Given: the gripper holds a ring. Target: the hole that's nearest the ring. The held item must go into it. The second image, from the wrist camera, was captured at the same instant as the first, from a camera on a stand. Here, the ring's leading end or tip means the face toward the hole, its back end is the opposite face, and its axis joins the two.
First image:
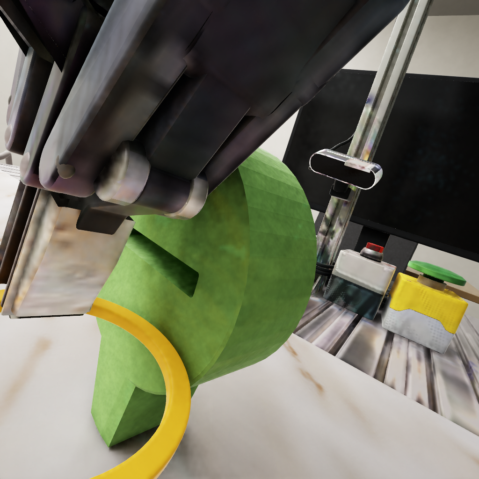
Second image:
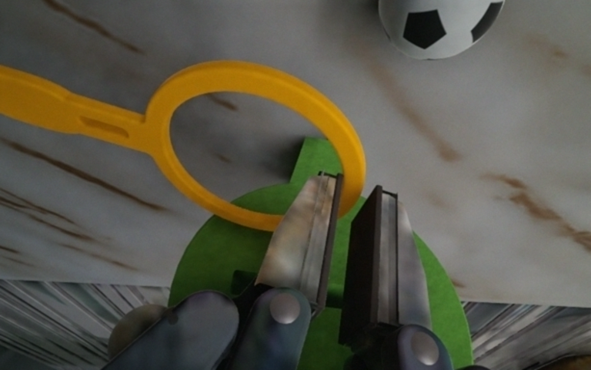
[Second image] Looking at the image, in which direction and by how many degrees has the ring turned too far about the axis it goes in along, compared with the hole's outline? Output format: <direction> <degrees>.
clockwise 8

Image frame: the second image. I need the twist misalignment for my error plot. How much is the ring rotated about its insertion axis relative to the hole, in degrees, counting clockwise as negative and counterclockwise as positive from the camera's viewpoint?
-8°

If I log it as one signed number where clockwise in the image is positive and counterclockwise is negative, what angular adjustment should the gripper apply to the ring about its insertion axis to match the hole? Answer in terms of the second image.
-8°

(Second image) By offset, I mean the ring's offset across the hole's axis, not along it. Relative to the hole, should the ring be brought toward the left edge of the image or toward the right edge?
It should be brought toward the right edge.

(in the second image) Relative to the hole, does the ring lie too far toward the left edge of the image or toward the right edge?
It lies too far toward the left edge.

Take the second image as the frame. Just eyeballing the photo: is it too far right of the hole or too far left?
It's too far left.

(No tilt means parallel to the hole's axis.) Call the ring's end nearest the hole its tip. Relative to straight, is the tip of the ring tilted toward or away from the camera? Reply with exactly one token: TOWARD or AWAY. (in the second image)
AWAY

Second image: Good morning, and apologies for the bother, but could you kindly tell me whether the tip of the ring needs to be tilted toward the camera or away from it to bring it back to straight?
Toward

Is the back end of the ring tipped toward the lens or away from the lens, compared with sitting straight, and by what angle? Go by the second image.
Toward the lens, 5°

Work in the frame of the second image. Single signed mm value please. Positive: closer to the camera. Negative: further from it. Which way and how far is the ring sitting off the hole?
-14.2

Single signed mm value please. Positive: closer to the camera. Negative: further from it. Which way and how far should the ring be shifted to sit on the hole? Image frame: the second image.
14.2
